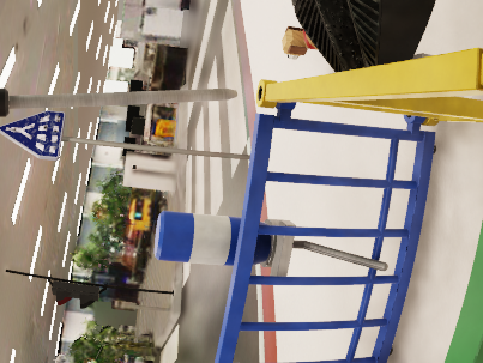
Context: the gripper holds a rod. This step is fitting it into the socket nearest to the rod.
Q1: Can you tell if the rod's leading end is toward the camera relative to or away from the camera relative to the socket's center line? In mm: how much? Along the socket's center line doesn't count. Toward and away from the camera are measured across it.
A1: Hard to tell from this view: probably between 1.0 mm toward and 9.0 mm away. I'd look again from closer, or from another side.
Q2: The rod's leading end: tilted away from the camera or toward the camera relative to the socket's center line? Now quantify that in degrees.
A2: Away, 15°
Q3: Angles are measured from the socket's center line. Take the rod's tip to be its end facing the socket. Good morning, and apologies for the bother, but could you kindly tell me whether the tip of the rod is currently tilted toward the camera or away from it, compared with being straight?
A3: Away
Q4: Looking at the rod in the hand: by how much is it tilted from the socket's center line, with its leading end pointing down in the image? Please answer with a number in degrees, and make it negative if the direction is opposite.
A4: -8
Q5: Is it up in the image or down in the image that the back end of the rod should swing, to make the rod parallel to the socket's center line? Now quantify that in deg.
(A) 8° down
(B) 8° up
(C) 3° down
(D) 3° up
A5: B
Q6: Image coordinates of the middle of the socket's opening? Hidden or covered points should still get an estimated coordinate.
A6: (260, 93)
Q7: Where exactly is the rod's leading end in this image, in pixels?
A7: (235, 93)
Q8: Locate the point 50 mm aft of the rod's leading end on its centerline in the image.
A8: (139, 97)
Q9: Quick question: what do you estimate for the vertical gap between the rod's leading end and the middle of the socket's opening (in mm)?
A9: 11.5 mm
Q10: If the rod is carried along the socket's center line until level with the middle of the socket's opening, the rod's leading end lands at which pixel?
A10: (257, 96)
